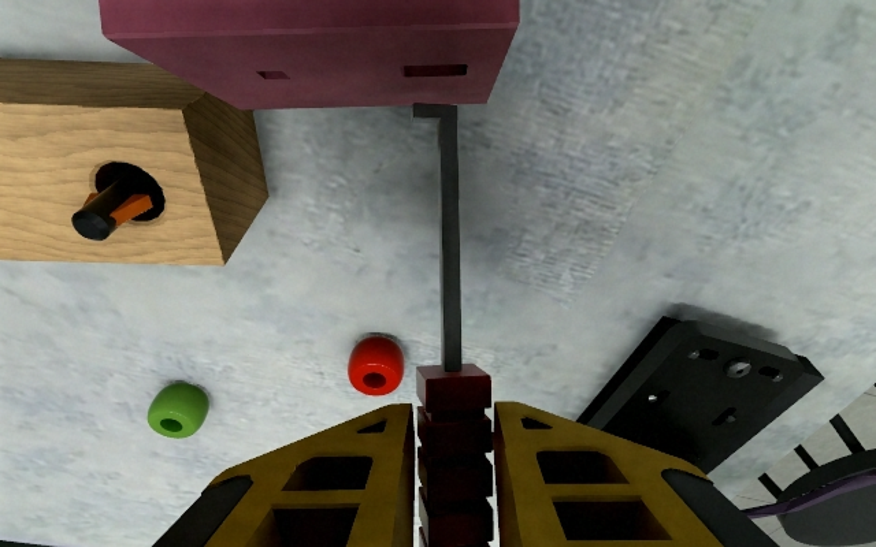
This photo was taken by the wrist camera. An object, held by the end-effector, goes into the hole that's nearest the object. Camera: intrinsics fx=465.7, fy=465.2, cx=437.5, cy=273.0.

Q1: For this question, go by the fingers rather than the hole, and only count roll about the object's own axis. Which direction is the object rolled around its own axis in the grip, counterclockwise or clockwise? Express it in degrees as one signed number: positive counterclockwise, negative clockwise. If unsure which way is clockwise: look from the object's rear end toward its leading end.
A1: -12

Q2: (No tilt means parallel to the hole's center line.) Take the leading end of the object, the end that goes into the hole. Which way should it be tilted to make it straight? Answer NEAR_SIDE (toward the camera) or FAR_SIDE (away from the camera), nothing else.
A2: NEAR_SIDE

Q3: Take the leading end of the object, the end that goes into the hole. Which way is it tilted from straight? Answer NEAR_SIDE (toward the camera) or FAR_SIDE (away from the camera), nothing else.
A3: FAR_SIDE

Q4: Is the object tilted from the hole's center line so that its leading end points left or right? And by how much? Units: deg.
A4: 0 degrees

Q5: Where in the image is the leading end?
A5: (434, 106)

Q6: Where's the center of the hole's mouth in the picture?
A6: (433, 71)

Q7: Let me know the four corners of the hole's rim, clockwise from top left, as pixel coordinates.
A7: (399, 66), (467, 64), (465, 75), (402, 77)

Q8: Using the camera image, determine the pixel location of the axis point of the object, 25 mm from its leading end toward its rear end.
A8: (436, 238)

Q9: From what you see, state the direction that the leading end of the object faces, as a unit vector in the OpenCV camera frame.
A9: [-0.02, -1.00, 0.00]

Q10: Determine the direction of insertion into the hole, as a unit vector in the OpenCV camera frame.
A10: [-0.02, -0.99, -0.12]

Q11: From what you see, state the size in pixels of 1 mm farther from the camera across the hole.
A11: 1.7

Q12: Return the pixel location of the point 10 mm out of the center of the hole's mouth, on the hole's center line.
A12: (435, 126)

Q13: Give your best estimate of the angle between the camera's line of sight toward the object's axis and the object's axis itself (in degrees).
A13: 70

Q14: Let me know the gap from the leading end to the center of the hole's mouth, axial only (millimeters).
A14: 6

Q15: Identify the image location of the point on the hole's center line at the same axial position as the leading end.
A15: (434, 105)

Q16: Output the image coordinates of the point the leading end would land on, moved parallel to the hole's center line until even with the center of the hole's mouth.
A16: (433, 71)
